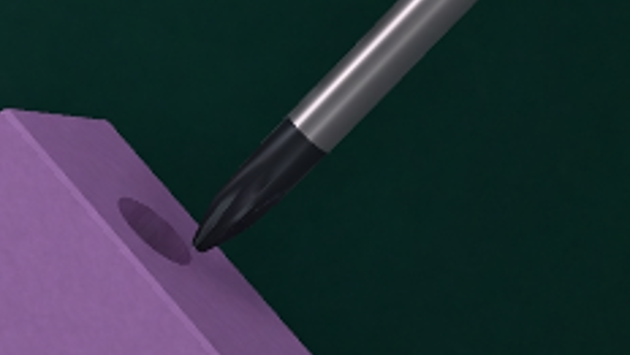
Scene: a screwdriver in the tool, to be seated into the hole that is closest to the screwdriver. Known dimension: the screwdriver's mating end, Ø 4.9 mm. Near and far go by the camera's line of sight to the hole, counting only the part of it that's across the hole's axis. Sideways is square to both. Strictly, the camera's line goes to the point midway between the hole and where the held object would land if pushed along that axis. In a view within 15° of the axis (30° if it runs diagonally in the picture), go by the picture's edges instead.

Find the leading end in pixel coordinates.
[196, 248]

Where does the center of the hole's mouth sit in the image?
[154, 230]

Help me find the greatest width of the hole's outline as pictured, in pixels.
95 px

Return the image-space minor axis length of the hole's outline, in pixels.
30 px

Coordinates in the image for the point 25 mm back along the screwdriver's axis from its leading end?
[399, 43]

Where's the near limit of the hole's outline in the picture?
[144, 241]

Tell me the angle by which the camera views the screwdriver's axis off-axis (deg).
79°

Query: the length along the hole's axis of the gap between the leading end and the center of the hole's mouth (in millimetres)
0.9 mm

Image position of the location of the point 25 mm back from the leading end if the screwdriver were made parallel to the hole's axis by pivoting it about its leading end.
[387, 41]

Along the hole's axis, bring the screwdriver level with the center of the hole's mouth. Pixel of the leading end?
[190, 255]

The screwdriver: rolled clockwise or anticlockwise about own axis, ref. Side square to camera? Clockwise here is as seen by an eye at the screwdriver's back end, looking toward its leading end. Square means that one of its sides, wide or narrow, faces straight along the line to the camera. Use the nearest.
clockwise

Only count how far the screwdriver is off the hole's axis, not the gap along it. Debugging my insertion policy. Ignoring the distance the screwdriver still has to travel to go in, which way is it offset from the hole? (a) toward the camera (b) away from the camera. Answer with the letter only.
b

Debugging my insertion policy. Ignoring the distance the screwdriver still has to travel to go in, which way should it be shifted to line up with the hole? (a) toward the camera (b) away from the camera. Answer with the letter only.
a

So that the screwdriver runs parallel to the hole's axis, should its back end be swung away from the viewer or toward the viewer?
toward

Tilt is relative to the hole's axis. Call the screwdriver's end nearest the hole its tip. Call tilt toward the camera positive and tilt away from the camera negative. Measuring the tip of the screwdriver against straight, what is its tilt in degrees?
+7°

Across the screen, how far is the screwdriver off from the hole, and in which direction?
3.7 mm to the right

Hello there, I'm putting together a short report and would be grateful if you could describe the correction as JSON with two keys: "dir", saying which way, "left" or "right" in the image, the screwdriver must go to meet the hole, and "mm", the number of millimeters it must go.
{"dir": "left", "mm": 3.7}
